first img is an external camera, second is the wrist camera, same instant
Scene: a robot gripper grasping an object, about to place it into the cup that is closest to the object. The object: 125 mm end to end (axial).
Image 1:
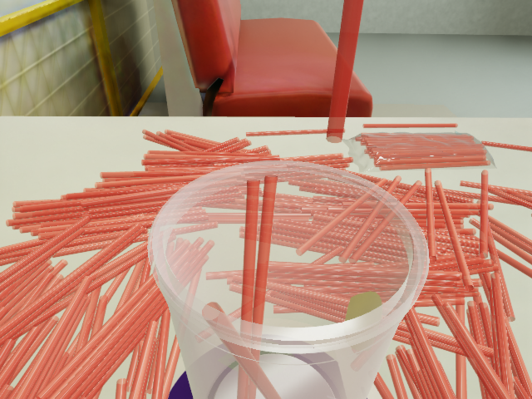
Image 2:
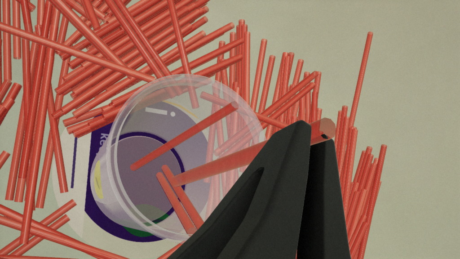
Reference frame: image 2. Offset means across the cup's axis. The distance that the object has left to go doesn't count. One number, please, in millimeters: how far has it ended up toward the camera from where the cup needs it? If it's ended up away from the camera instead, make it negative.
+23 mm

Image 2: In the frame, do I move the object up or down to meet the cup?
up

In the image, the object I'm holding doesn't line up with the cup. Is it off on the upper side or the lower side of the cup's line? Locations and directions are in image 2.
lower

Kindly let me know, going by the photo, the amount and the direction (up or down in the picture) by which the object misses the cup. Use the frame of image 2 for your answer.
Down, 9 mm
